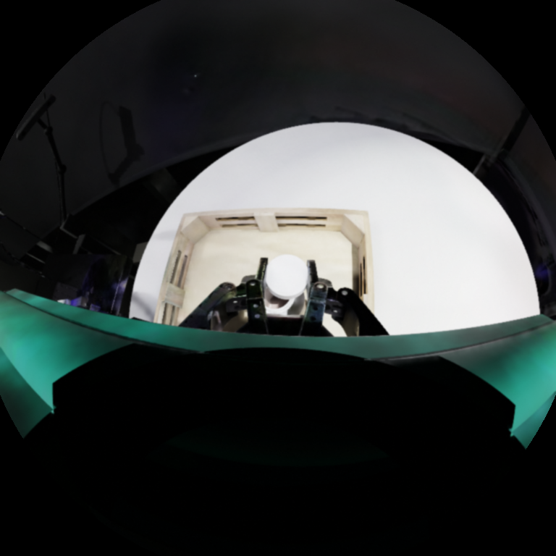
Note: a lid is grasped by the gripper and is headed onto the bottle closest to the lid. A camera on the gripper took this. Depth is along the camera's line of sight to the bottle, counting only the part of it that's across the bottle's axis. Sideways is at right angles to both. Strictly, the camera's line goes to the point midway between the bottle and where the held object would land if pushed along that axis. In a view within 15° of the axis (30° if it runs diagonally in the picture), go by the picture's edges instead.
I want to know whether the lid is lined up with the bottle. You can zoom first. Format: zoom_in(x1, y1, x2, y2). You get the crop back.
zoom_in(240, 230, 360, 350)
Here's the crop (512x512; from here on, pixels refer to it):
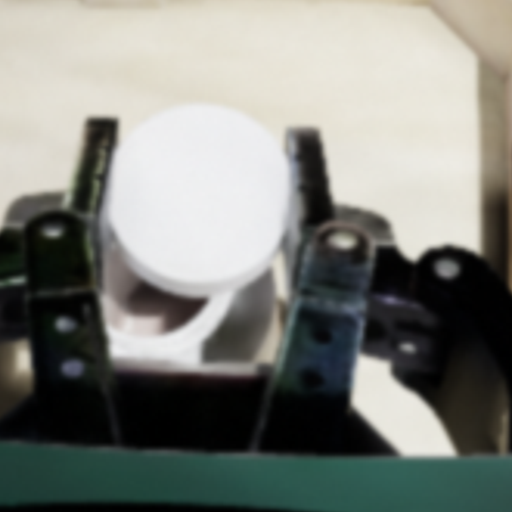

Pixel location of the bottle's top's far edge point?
(116, 204)

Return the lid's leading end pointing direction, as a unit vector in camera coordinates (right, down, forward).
[0.02, 0.32, 0.95]

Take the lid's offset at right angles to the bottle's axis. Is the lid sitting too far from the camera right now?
Yes

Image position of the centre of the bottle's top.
(148, 268)

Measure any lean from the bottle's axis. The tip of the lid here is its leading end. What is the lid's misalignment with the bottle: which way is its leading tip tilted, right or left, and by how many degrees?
Left, 7.1 degrees

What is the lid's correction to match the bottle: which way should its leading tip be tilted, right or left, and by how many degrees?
Right, 7.1 degrees

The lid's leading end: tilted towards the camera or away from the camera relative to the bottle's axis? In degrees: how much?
3.7° away

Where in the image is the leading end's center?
(199, 207)

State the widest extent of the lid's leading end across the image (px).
184

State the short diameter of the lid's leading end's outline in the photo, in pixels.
173

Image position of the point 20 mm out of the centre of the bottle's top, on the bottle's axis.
(131, 244)

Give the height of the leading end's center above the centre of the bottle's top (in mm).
10

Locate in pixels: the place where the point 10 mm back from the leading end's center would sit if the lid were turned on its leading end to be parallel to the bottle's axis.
(193, 191)

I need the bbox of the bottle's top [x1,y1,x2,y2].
[74, 195, 225, 345]
